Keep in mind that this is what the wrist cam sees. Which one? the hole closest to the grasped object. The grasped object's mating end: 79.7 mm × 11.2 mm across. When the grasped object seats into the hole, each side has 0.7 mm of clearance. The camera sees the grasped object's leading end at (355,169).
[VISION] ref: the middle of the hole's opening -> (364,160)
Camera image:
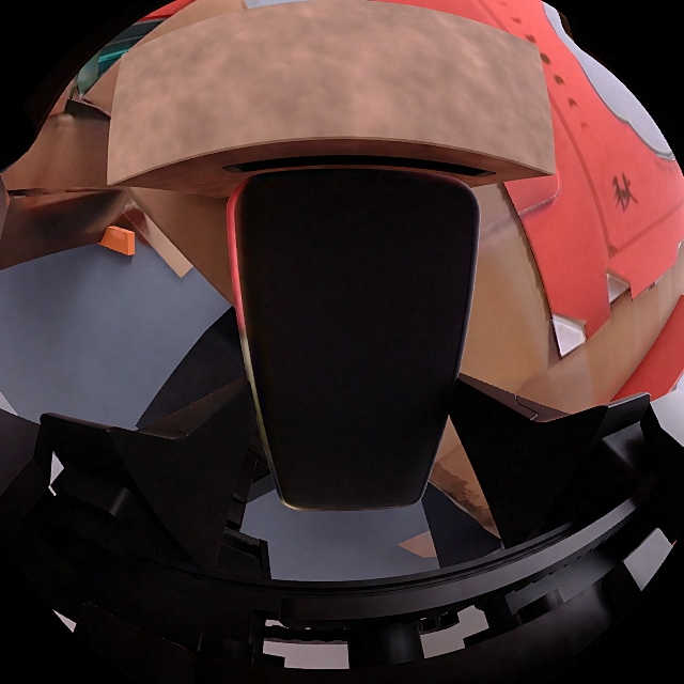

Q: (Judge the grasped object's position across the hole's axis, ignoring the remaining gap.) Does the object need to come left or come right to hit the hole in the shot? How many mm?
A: Right, 2.8 mm

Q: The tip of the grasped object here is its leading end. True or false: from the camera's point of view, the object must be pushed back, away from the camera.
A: True

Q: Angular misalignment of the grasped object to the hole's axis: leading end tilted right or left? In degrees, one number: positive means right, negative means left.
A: 0

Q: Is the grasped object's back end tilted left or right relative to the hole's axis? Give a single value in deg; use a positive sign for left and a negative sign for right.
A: 0
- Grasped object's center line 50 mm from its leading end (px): (355,322)
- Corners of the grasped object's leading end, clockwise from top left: (241,174), (465,176), (452,180), (252,178)
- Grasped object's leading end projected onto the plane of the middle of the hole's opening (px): (355,157)
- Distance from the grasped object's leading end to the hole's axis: 4.6 mm
